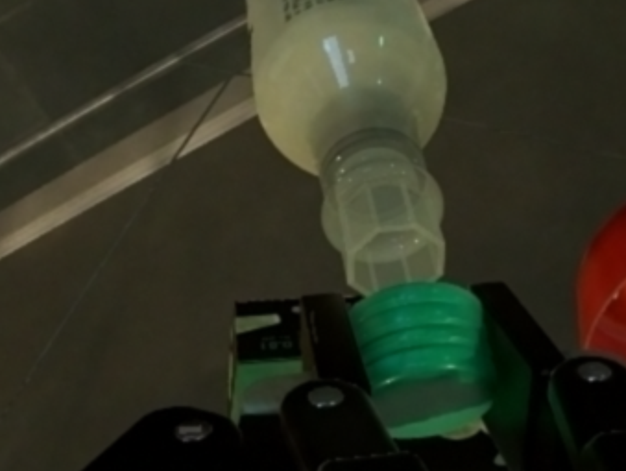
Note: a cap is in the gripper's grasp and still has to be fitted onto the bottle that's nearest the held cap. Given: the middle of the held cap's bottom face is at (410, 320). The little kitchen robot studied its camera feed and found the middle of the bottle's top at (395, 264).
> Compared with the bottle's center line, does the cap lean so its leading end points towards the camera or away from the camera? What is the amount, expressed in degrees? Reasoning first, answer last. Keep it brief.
Leading end at (410, 320)
10 mm back along its center line: (419, 369)
If it were straight, that would be at (420, 360)
The difference has a component of 9.7 px away from the camera
At about 3.97 px/mm, that's 9.7 / 3.97 = 2.4 mm
Its rear end leans asin(2.4 / 10) = 14° that way, so its leading end points towards the camera
Answer: Towards, 14°

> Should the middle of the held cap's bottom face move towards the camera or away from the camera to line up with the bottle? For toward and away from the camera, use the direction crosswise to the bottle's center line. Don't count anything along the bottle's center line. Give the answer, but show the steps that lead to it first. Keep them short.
Leading end at (410, 320), bottle at (395, 264)
Gap along the axis ≈ 18.3 mm
Pushed straight on, it lands at (394, 254)
Its miss has a component of 10.0 px towards the camera
Scale that way ≈ 3.95 px/mm
Offset = 10.0 / 3.95 = 2.5 mm
Answer: Away

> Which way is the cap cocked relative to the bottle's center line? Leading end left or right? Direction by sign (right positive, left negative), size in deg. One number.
3
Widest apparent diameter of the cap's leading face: 146 px
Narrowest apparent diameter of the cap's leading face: 75 px
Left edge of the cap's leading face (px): (339, 333)
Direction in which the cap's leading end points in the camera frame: [-0.08, -0.77, 0.64]
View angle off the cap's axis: 59°
